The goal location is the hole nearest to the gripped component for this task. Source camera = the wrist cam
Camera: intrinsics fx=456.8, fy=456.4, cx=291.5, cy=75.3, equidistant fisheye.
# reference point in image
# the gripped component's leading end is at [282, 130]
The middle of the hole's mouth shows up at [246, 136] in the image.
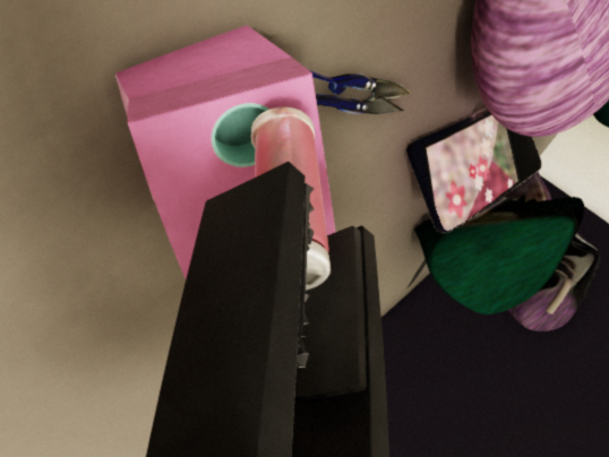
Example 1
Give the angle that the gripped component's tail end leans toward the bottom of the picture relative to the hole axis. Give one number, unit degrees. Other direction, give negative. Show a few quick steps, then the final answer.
Leading end at [282, 130]
10 mm back along its center line: [283, 149]
If it were straight, that would be at [291, 142]
The difference has a component of 7.2 px toward the bottom of the picture
At about 2.78 px/mm, that's 7.2 / 2.78 = 2.6 mm
Its tail end leans asin(2.6 / 10) = 15° that way, so its leading end points toward the top of the picture
Final answer: 15
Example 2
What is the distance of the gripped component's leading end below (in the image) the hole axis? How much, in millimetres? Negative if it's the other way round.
-5.3
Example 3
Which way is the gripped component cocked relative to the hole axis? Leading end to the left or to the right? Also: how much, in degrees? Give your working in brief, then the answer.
Leading end at [282, 130]
10 mm back along its center line: [283, 149]
If it were straight, that would be at [291, 142]
The difference has a component of 7.7 px to the left
At about 2.99 px/mm, that's 7.7 / 2.99 = 2.6 mm
Its tail end leans asin(2.6 / 10) = 15° that way, so its leading end points to the right
Final answer: 15° right
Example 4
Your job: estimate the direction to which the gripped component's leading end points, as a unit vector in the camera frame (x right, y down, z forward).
[-0.05, -0.53, 0.84]
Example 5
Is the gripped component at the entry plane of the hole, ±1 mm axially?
No
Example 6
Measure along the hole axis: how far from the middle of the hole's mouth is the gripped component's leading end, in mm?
10.5 mm
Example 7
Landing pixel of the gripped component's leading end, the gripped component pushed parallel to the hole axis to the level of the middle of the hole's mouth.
[274, 119]
